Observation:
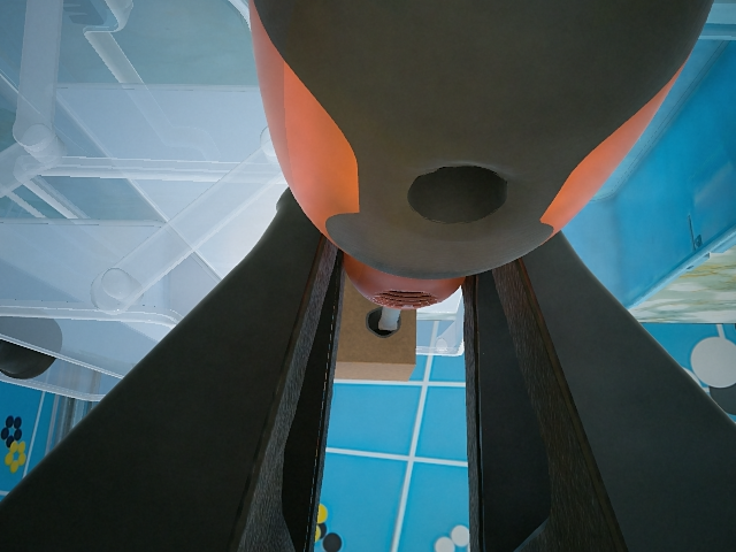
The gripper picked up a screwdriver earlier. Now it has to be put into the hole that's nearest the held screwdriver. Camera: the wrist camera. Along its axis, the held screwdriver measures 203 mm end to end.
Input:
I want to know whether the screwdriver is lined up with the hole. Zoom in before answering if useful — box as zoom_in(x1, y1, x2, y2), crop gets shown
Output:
zoom_in(340, 270, 460, 390)
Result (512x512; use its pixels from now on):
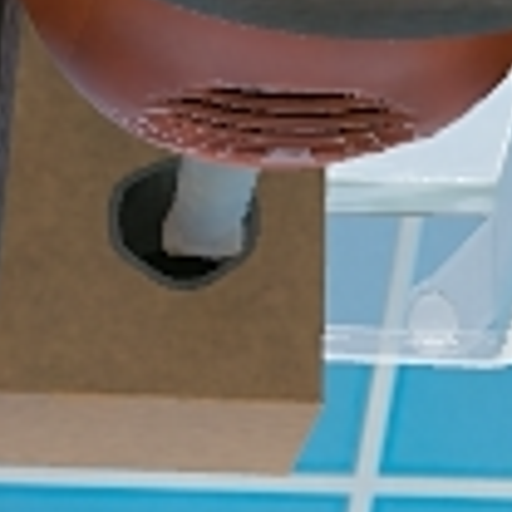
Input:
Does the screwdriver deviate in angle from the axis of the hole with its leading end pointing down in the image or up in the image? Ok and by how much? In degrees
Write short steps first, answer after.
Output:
Leading end at [199, 251]
50 mm back along its center line: [222, 144]
If it were straight, that would be at [224, 91]
The difference has a component of 52.1 px down in the image
At about 15.62 px/mm, that's 52.1 / 15.62 = 3.3 mm
Its rear end leans asin(3.3 / 50) = 4° that way, so its leading end points up in the image
=> up, 4°
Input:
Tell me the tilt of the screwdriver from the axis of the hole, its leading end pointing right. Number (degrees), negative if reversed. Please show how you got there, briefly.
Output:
Leading end at [199, 251]
50 mm back along its center line: [222, 144]
If it were straight, that would be at [224, 91]
The difference has a component of 2.9 px left
At about 16.1 px/mm, that's 2.9 / 16.1 = 0.2 mm
Its rear end leans asin(0.2 / 50) = 0° that way
=> 0
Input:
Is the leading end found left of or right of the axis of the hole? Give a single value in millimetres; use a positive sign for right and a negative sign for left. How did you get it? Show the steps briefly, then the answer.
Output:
Leading end at [199, 251], hole at [183, 218]
Gap along the axis ≈ 0.8 mm
Pushed straight in, it lands at [199, 253]
Its miss has a component of 15.3 px right
Scale that way ≈ 12.6 px/mm
Offset = 15.3 / 12.6 = 1.2 mm
=> 1.2
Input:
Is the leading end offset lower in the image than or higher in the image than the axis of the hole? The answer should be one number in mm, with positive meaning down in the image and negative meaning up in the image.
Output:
2.8
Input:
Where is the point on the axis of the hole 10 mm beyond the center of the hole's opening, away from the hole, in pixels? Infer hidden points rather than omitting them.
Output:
[186, 191]
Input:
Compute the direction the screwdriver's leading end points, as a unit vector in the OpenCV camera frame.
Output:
[0.00, 0.21, 0.98]
